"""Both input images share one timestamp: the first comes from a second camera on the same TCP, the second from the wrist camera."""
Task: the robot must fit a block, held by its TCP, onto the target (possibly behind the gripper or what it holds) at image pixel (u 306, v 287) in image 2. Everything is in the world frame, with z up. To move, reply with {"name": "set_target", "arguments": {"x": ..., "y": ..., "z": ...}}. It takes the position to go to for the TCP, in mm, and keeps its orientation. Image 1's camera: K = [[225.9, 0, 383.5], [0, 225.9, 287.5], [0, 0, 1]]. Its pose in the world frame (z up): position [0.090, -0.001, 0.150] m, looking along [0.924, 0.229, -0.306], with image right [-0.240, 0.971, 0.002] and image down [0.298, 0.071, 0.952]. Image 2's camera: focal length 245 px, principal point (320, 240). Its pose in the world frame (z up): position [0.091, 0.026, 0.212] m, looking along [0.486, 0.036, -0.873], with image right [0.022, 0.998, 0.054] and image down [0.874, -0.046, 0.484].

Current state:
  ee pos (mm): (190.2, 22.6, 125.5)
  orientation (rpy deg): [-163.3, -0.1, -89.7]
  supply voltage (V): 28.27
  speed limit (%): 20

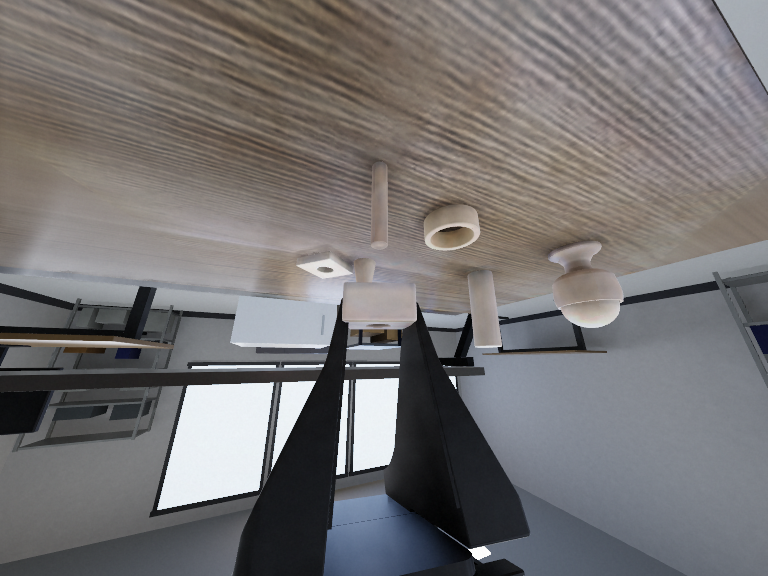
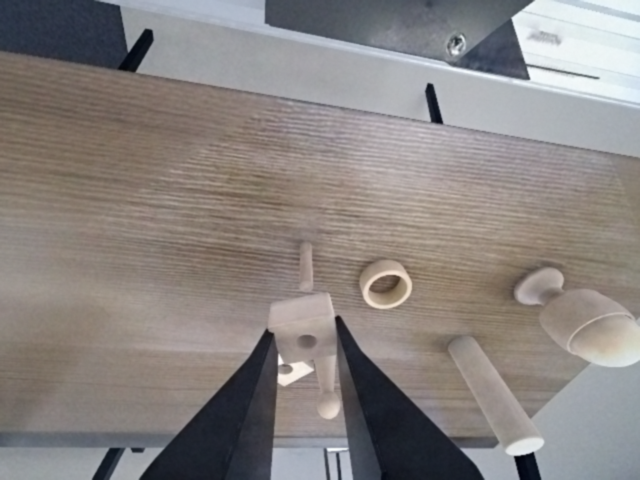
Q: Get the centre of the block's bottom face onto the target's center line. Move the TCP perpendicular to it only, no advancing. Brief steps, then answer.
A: Now at (190.2, 22.6, 125.5)
Move by (0.4, 0.2, 0.0)
x: 190.2 + 0.4 = 190.6
y: 22.6 + 0.2 = 22.8
z: 125.5 + 0.0 = 125.5
Answer: {"name": "set_target", "arguments": {"x": 190.6, "y": 22.8, "z": 125.5}}
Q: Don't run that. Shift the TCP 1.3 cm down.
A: {"name": "set_target", "arguments": {"x": 190.2, "y": 22.6, "z": 112.5}}
